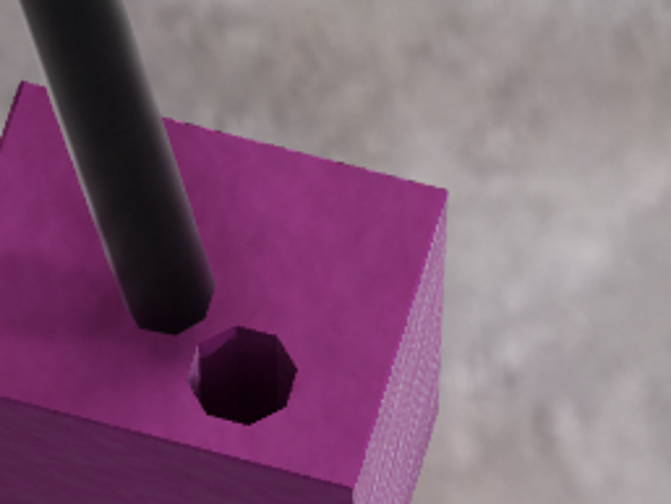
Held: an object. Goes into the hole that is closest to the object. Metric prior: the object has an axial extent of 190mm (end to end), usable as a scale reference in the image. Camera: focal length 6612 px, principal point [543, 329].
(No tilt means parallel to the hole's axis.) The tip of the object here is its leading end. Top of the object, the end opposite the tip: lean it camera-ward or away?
Camera-ward

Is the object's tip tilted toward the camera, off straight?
Yes.

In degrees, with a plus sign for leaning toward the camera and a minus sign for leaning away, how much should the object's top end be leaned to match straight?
+2°

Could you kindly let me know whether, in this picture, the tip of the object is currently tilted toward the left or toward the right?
The tip is tilted toward the right.

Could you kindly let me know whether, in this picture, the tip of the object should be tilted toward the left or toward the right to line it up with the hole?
The tip should be tilted toward the left.

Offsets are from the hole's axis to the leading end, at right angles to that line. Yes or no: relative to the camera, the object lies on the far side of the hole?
Yes

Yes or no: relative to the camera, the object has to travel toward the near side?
Yes

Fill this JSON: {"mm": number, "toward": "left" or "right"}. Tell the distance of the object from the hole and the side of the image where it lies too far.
{"mm": 6, "toward": "left"}

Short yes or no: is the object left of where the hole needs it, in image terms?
Yes

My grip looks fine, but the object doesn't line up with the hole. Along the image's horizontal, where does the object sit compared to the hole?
To the left of it.
